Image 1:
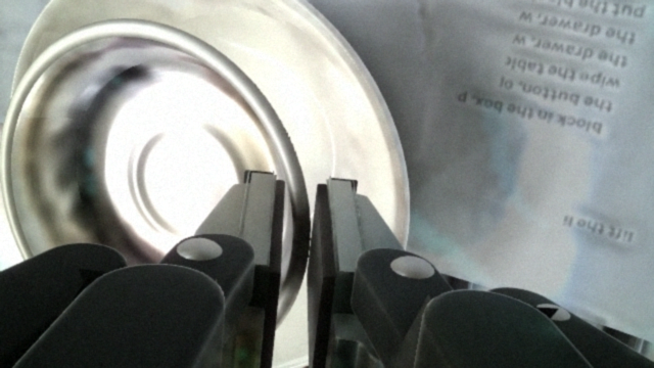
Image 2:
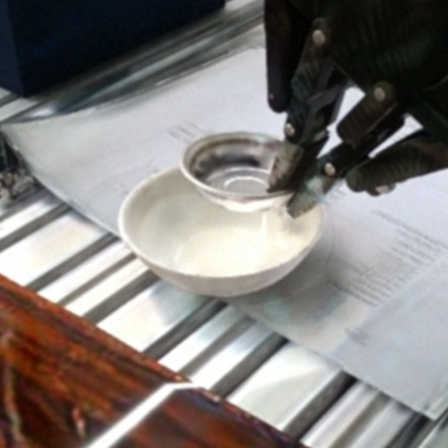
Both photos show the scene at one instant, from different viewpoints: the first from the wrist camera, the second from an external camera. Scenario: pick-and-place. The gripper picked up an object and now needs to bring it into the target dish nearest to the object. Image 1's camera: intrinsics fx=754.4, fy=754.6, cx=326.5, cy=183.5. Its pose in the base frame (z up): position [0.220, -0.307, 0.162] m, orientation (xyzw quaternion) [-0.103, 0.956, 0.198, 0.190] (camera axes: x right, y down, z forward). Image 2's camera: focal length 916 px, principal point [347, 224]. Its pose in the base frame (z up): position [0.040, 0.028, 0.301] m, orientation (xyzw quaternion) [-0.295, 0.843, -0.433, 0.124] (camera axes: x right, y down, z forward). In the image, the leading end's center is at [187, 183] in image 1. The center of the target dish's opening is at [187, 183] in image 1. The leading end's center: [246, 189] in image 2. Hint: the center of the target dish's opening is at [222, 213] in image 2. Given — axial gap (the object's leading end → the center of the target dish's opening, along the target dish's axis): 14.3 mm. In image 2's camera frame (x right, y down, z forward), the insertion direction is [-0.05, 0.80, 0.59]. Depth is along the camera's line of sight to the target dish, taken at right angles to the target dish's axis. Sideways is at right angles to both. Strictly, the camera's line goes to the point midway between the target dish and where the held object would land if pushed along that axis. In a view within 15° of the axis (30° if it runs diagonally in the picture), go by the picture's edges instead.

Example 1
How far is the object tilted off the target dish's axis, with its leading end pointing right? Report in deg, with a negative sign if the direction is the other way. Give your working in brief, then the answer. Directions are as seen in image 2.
Leading end at [246, 189]
10 mm back along its center line: [247, 171]
If it were straight, that would be at [246, 172]
The difference has a component of 1.5 px right
At about 2.1 px/mm, that's 1.5 / 2.1 = 0.7 mm
Its back end leans asin(0.7 / 10) = 4° that way, so its leading end points left
So: -4
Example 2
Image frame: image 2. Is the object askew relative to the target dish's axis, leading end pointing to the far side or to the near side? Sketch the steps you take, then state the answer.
If it were straight, the object would be seen about 56° from end-on
It's seen about 59° from end-on
Its back end leans 59 - 56 = 3° to the far side, so its leading end points to the near side
So: near side
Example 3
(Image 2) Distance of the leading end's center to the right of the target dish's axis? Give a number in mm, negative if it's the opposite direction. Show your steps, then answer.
Leading end at [246, 189], target dish at [222, 213]
Gap along the axis ≈ 14.3 mm
Pushed straight in, it lands at [247, 213]
Its miss has a component of 24.6 px right
Scale that way ≈ 2.04 px/mm
Offset = 24.6 / 2.04 = 12.1 mm
So: 12.1
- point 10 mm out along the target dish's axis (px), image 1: [160, 199]
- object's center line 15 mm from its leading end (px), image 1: [141, 205]
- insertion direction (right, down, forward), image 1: [0.40, -0.34, 0.85]
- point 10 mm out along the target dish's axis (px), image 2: [221, 197]
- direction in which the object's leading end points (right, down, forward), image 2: [-0.11, 0.84, 0.53]
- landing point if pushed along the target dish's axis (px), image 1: [225, 160]
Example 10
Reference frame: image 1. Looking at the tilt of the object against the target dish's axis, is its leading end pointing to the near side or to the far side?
far side
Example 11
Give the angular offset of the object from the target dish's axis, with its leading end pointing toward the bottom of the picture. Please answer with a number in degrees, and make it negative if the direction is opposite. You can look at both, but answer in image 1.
4
